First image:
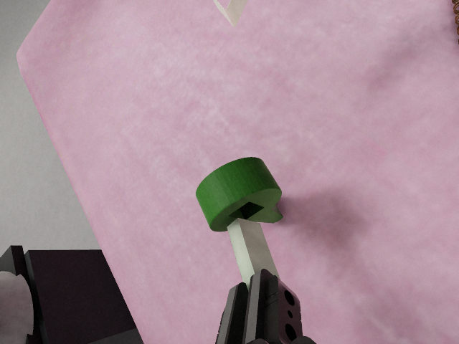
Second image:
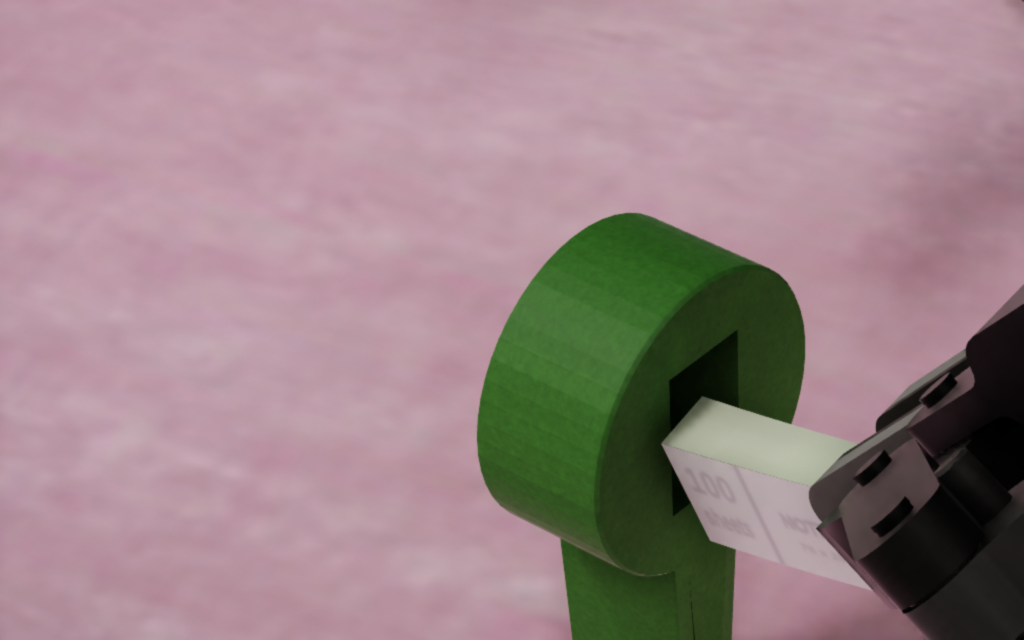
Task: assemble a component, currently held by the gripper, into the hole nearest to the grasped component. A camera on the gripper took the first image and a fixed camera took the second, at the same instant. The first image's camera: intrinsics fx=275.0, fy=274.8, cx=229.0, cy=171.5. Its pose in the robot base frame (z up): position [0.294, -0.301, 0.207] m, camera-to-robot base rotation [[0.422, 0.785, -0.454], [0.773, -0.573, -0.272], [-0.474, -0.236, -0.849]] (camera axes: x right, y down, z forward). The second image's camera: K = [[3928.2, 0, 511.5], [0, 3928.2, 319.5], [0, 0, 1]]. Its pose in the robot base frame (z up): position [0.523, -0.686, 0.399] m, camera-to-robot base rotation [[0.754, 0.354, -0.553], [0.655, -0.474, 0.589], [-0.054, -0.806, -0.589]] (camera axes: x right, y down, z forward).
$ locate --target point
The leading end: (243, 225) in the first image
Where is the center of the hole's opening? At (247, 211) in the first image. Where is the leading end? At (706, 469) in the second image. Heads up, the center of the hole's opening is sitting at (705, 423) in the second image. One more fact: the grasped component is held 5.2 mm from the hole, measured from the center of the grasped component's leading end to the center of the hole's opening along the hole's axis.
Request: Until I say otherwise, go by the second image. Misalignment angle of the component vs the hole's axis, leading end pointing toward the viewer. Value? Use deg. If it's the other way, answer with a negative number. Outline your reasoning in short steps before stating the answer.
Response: If it were straight, the component would be seen about 60° from end-on
It's seen about 49° from end-on
Its rear end leans 60 - 49 = 11° toward the viewer, so its leading end points away from the viewer
=> -11
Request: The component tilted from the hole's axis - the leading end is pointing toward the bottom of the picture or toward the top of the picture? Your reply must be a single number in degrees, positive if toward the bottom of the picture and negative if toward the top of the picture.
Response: 8
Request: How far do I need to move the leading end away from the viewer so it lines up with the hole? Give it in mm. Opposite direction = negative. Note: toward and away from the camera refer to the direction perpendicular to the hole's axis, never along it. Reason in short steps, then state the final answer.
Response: The second image: leading end at (706, 469), hole at (705, 423)
The first image: leading end at (243, 225), hole at (247, 211)
Let g be the gap along the axis, d the offset away from the second image's camera, and s the offset downward in the second image
s ≈ 5.7 mm
In the second image it looks 2.8 mm out along the axis: 0.86 g + 0.51 d = 2.8
In the first image it looks -5.4 mm across the axis (right is positive): 0.89 d - 0.45 s = -5.4
Solving: g = 5.1 mm, d = -3.2 mm
=> 3.2
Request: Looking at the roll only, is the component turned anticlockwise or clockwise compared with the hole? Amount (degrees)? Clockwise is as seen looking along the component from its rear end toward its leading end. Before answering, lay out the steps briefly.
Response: Across its leading end, its midline runs from (685, 492) to (726, 445)
Matched to the hole, that would run from (683, 485) to (728, 452)
So it's rolled about 14° anticlockwise
=> 14 degrees anticlockwise
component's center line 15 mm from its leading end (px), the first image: (252, 247)
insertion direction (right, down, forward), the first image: [-0.42, -0.78, 0.45]
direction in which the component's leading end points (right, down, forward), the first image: [-0.28, -0.72, 0.63]
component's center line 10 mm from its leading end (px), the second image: (759, 483)
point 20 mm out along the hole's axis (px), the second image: (818, 477)
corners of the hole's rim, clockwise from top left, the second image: (669, 380), (737, 329), (739, 464), (672, 516)
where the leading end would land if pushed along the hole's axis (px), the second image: (677, 455)
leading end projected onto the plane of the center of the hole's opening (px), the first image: (239, 217)
